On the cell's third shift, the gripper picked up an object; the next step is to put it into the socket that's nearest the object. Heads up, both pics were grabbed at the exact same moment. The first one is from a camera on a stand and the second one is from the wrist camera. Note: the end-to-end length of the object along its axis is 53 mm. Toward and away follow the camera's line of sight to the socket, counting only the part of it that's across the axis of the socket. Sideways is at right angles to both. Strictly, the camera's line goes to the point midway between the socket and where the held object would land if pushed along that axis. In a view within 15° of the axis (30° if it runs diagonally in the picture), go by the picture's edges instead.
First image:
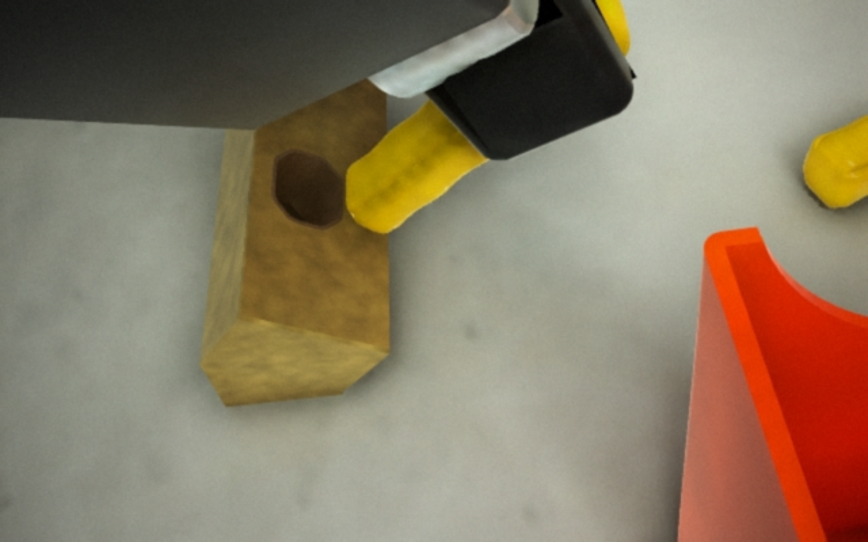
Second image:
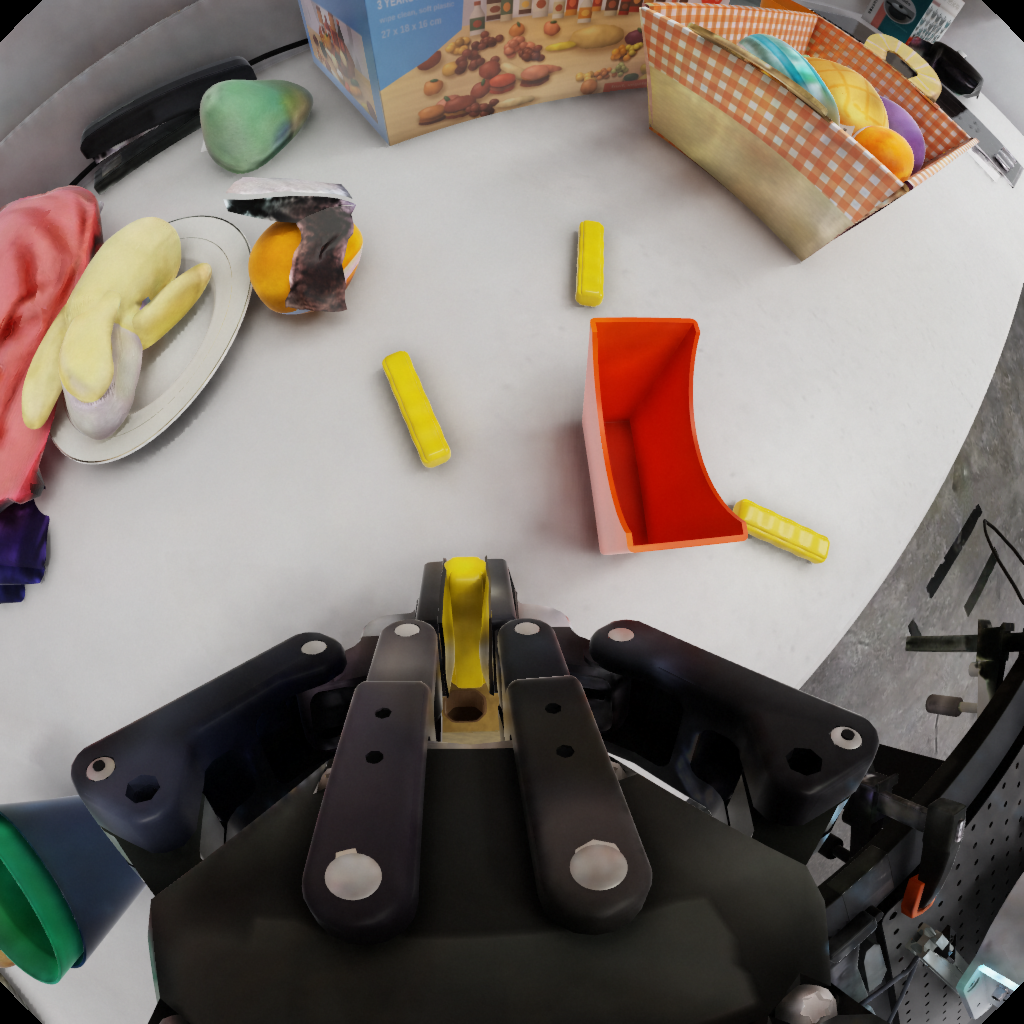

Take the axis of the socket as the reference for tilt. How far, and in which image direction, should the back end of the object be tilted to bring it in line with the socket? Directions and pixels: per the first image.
7° to the left

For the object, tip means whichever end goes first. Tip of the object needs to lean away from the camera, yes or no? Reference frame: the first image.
Yes

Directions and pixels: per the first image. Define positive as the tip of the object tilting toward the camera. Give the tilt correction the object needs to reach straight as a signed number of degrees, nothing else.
-5

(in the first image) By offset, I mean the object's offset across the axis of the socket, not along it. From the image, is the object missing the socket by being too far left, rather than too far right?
No

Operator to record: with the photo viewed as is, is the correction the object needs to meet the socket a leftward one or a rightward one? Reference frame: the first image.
Leftward

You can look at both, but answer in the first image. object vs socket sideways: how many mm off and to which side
8.8 mm, right
